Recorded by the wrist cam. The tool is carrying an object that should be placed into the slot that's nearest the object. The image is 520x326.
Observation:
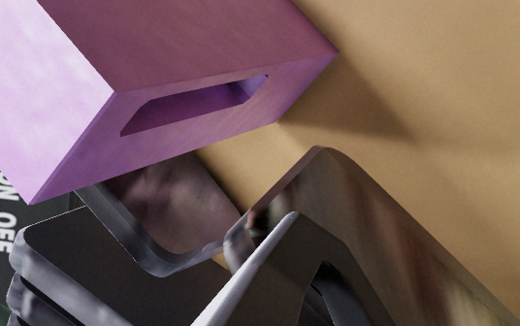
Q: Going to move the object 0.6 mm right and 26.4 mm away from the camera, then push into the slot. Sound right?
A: No. Tilt the object's back end 4 degrees left and 9 degrees toward the camera, pivoting on its leading end. Then make that move, and guide it straight in.
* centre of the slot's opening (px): (203, 101)
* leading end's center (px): (273, 184)
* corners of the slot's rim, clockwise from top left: (145, 99), (272, 73), (245, 103), (114, 138)
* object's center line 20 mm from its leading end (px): (337, 247)
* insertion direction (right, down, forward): [-0.66, -0.73, 0.17]
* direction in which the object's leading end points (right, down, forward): [-0.72, -0.70, 0.01]
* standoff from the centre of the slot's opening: 33.0 mm
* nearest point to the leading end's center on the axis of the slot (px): (285, 194)
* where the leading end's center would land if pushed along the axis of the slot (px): (179, 78)
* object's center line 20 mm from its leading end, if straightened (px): (333, 252)
